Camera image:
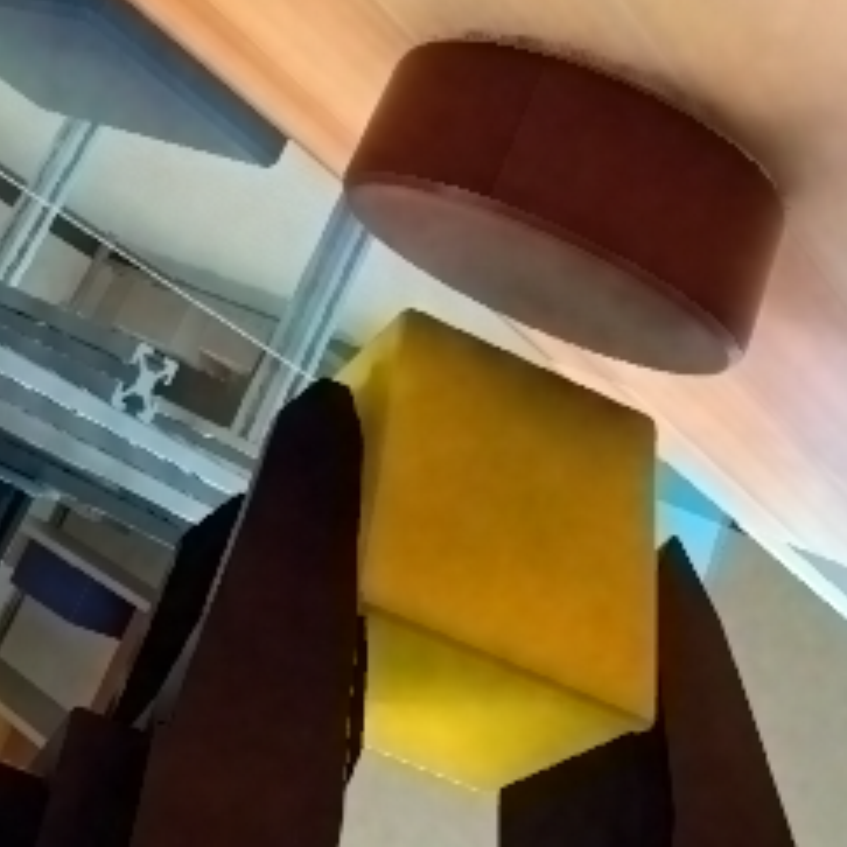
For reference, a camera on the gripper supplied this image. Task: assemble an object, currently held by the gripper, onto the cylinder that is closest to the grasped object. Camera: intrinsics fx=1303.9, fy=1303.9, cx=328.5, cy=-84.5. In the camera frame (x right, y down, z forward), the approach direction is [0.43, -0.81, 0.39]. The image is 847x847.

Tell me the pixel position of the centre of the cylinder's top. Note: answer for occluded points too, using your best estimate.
[527, 285]
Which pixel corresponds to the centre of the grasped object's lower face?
[466, 415]
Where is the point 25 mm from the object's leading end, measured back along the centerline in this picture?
[435, 661]
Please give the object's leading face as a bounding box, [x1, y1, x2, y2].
[288, 299, 662, 514]
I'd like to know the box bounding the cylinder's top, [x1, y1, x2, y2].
[337, 183, 736, 381]
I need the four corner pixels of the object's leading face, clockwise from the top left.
[288, 415], [407, 299], [662, 416], [516, 514]
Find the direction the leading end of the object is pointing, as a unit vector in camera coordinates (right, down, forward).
[0.19, -0.63, 0.76]
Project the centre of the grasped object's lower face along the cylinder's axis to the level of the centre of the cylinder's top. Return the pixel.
[507, 313]
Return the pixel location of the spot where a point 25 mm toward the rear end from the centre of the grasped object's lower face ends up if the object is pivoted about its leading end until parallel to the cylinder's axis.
[370, 657]
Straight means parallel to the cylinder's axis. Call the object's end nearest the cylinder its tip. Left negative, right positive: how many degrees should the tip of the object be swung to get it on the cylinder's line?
13.2°
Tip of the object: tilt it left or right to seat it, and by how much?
Right by 13.2°
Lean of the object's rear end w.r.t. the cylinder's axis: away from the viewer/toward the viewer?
toward
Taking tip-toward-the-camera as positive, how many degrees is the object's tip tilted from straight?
-23.9 degrees
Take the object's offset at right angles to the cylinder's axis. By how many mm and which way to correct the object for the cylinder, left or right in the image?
0.9 mm right
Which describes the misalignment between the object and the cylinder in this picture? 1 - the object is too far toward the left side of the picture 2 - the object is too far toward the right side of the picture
1
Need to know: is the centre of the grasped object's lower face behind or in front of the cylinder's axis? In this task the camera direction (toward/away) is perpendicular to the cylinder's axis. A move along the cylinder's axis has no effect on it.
behind
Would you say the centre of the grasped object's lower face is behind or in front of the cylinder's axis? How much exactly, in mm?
behind, 17.0 mm
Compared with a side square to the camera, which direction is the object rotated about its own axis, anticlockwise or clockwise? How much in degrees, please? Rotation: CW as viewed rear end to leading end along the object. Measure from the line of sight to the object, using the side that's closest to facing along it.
clockwise, 25.7 degrees
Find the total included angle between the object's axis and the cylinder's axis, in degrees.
27.1 degrees
